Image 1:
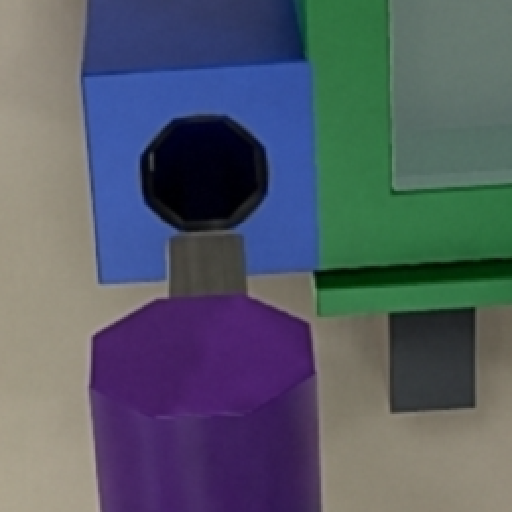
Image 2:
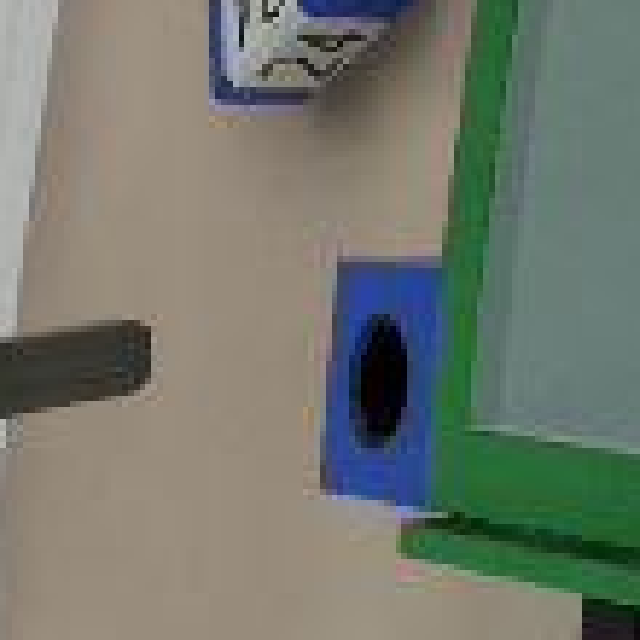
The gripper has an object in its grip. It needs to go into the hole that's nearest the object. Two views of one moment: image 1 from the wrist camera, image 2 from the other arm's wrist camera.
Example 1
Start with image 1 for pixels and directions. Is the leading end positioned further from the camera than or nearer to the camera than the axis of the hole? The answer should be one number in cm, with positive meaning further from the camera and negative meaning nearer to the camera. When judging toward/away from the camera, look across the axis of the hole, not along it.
-0.5

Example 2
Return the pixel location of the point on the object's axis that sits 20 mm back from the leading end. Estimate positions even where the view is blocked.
(211, 355)

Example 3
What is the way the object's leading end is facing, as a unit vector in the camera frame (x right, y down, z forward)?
[-0.01, -0.52, 0.86]

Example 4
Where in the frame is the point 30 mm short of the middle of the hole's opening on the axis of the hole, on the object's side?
(210, 281)

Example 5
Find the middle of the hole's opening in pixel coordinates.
(204, 175)

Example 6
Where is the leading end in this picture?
(206, 256)

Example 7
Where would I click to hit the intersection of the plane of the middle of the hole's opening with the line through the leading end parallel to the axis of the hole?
(199, 134)

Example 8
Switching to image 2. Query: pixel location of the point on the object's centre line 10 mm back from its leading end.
(69, 364)

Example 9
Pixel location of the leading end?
(142, 352)

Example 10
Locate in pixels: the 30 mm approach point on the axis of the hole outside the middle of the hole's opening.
(173, 397)

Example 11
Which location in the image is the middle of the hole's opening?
(377, 381)

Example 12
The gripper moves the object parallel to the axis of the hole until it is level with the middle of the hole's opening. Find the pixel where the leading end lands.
(380, 336)

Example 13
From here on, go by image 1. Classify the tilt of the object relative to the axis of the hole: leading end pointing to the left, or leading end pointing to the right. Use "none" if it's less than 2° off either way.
none

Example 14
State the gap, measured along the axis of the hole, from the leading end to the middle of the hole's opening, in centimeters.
3.5

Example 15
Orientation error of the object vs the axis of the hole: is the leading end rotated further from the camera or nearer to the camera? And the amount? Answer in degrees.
4° nearer

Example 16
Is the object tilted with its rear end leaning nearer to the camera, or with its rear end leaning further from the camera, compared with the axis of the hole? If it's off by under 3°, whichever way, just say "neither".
Further
